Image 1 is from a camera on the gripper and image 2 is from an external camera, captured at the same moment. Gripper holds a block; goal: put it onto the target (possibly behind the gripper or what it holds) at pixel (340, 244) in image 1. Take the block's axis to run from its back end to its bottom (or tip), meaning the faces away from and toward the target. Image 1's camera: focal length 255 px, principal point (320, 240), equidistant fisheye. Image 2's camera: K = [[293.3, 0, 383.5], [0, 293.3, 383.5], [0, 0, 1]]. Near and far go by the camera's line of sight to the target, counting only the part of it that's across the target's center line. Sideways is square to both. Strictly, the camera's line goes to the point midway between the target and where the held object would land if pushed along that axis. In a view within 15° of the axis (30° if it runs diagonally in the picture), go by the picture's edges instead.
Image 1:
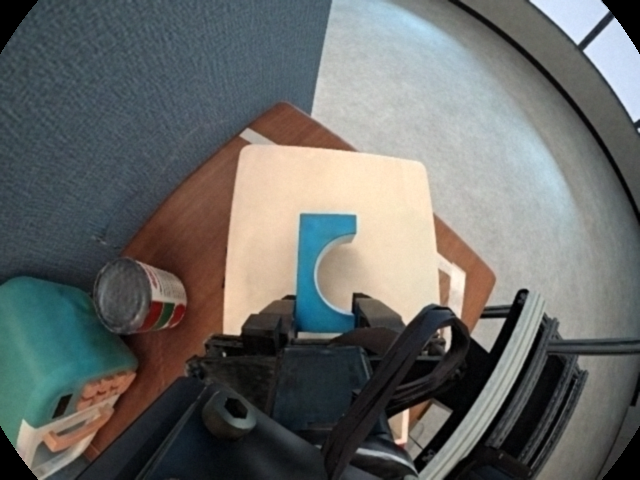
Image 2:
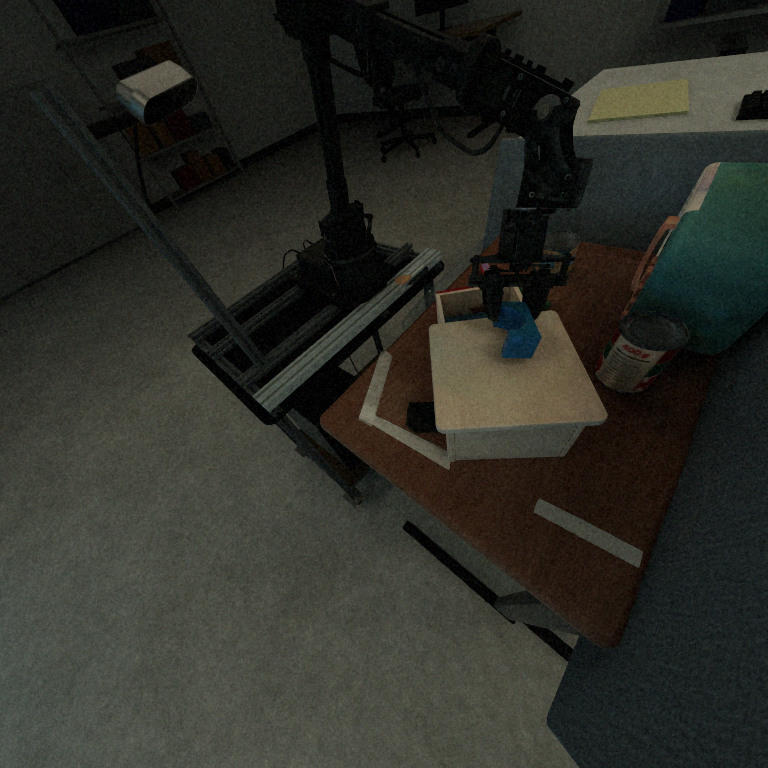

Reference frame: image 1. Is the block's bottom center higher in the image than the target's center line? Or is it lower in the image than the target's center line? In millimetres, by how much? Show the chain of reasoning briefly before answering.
Bottom at (327, 275), target at (340, 244)
Gap along the axis ≈ 11.6 mm
Pushed straight on, it lands at (324, 277)
Its miss has a component of 33.7 px toward the bottom of the picture
Scale that way ≈ 1.51 px/mm
Offset = 33.7 / 1.51 = 22.3 mm
Final answer: lower, 22.3 mm
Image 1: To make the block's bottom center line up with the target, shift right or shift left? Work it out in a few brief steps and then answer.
Bottom at (327, 275), target at (340, 244)
Gap along the axis ≈ 11.6 mm
Pushed straight on, it lands at (324, 277)
Its miss has a component of 17.2 px left
Scale that way ≈ 1.51 px/mm
Offset = 17.2 / 1.51 = 11.4 mm
Final answer: right
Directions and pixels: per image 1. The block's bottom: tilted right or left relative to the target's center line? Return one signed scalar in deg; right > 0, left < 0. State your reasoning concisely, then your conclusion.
Bottom at (327, 275)
20 mm back along its center line: (326, 273)
If it were straight, that would be at (333, 270)
The difference has a component of 6.4 px left
At about 1.89 px/mm, that's 6.4 / 1.89 = 3.4 mm
Its back end leans asin(3.4 / 20) = 10° that way, so its bottom points right
Final answer: 10
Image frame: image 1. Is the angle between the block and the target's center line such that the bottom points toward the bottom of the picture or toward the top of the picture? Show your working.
Bottom at (327, 275)
20 mm back along its center line: (326, 273)
If it were straight, that would be at (333, 270)
The difference has a component of 2.7 px toward the bottom of the picture
At about 1.9 px/mm, that's 2.7 / 1.9 = 1.4 mm
Its back end leans asin(1.4 / 20) = 4° that way, so its bottom points toward the top of the picture
Final answer: up
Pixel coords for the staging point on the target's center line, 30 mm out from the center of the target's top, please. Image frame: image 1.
(352, 231)
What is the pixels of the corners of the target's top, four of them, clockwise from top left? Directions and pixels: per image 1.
(241, 143), (425, 162), (440, 349), (220, 355)
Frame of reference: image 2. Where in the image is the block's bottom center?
(510, 339)
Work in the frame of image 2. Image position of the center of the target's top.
(502, 363)
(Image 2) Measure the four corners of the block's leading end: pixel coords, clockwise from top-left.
(491, 322), (517, 322), (531, 358), (502, 358)
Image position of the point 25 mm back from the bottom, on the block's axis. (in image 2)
(517, 320)
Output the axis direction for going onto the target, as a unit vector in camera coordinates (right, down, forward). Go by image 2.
[0.20, 0.60, 0.78]
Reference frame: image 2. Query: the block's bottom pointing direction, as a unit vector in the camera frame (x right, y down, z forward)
[0.03, 0.66, 0.75]
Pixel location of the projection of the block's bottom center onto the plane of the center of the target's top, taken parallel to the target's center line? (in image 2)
(509, 346)
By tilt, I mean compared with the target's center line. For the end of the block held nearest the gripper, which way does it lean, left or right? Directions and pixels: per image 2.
right
